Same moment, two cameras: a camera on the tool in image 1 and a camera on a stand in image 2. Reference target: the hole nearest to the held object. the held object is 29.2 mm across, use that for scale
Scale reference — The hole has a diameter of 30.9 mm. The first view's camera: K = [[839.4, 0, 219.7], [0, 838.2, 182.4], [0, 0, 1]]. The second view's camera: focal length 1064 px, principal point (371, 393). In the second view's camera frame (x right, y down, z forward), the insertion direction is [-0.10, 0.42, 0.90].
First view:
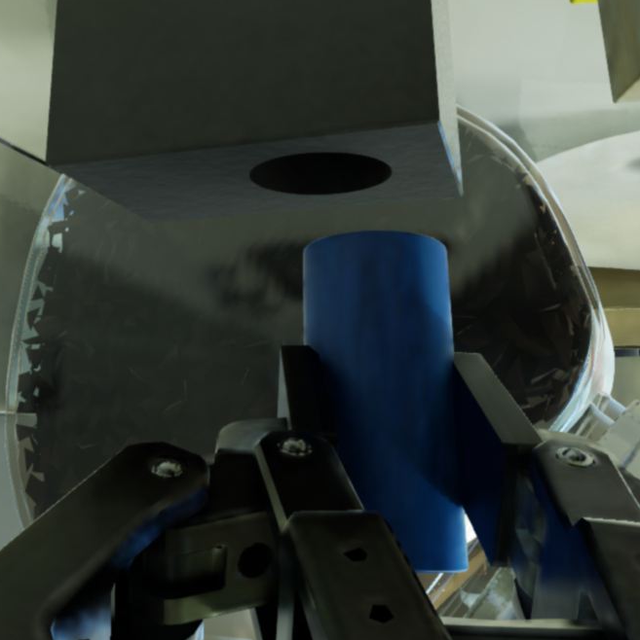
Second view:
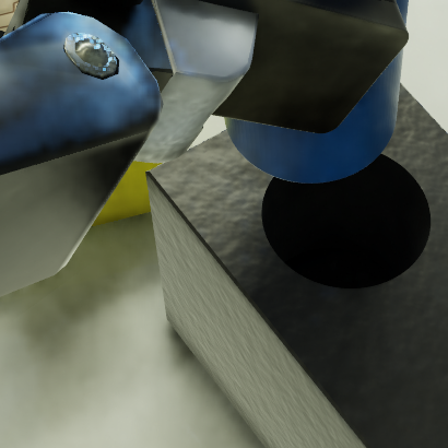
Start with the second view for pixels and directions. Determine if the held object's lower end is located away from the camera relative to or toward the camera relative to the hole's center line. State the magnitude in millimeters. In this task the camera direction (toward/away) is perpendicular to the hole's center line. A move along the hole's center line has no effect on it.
away, 7.5 mm
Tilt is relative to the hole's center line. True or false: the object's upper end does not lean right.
true
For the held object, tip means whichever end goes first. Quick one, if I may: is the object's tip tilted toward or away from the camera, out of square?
Away
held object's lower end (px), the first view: (373, 250)
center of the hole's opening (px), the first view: (320, 175)
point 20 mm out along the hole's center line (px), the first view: (322, 265)
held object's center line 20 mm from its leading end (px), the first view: (377, 347)
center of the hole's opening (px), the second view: (346, 214)
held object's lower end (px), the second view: (310, 111)
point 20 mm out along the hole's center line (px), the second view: (356, 145)
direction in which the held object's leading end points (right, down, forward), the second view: [-0.04, 0.38, 0.92]
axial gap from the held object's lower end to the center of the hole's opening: 17.9 mm
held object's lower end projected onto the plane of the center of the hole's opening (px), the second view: (305, 175)
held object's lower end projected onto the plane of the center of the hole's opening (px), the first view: (370, 168)
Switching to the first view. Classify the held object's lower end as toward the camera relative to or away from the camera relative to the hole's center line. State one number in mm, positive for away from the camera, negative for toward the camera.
-3.3
